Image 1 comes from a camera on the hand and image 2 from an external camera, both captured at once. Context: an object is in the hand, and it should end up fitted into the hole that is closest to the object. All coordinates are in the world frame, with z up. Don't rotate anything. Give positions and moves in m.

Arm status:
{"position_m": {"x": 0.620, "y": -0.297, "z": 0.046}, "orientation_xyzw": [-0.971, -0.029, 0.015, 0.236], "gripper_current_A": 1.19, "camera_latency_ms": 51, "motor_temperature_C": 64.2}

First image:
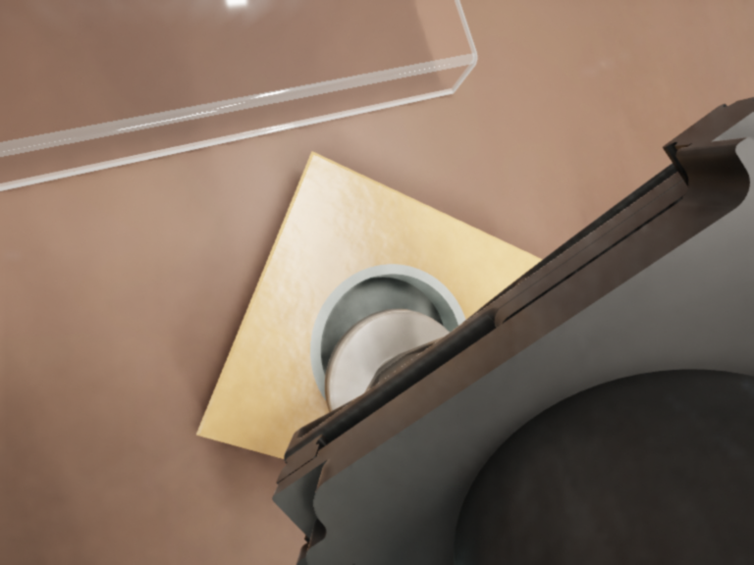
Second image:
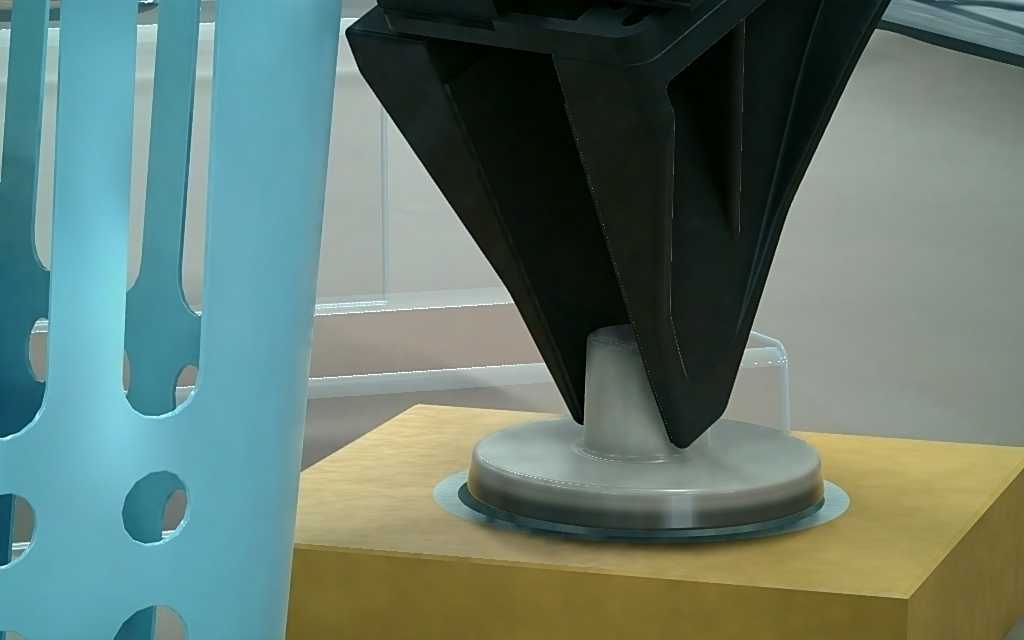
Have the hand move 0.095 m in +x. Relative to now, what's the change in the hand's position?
{"x": 0.095, "y": 0.000, "z": 0.000}
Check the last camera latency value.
51 ms
